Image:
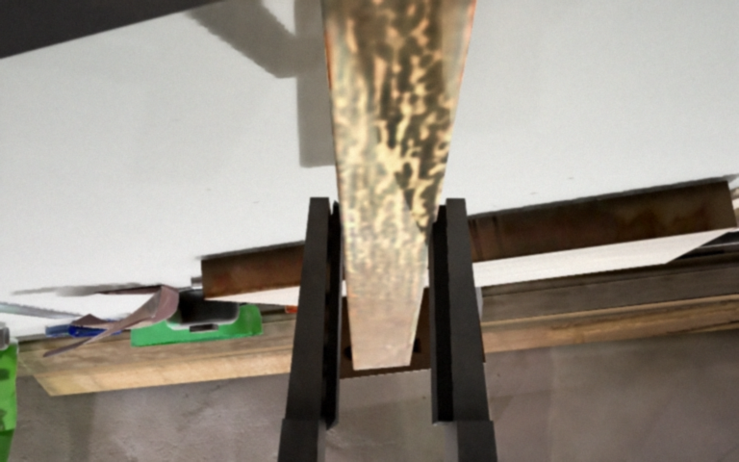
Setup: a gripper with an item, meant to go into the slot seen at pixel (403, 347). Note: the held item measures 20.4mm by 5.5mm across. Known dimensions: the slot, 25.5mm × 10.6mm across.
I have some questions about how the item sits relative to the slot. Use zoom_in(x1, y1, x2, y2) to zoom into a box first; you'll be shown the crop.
zoom_in(270, 272, 460, 462)
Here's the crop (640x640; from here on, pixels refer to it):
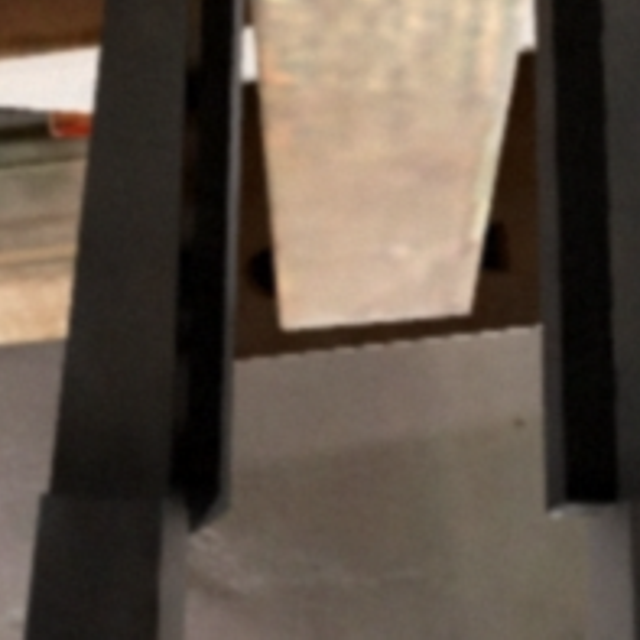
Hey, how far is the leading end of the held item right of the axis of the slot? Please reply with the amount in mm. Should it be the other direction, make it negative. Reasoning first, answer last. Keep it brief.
Leading end at (373, 298), slot at (448, 253)
Gap along the axis ≈ 226.2 mm
Pushed straight in, it lands at (366, 261)
Its miss has a component of 81.9 px left
Scale that way ≈ 4.69 px/mm
Offset = 81.9 / 4.69 = 17.5 mm
Final answer: -17.5
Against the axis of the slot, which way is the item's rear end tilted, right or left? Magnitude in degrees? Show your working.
Leading end at (373, 298)
50 mm back along its center line: (381, 125)
If it were straight, that would be at (376, 318)
The difference has a component of 5.2 px right
At about 11.78 px/mm, that's 5.2 / 11.78 = 0.4 mm
Its rear end leans asin(0.4 / 50) = 0° that way
Final answer: 0°
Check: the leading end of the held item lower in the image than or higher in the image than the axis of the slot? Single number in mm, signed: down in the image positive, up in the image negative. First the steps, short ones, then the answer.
Leading end at (373, 298), slot at (448, 253)
Gap along the axis ≈ 226.2 mm
Pushed straight in, it lands at (366, 261)
Its miss has a component of 8.4 px down in the image
Scale that way ≈ 4.77 px/mm
Offset = 8.4 / 4.77 = 1.8 mm
Final answer: 1.8
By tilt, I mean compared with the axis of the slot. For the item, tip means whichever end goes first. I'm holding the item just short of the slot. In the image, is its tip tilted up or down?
Down
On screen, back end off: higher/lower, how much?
Higher, 19°
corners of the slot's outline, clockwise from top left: (386, 234), (504, 221), (510, 271), (392, 284)
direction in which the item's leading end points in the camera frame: [0.00, 0.48, 0.88]
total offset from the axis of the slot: 17.5 mm
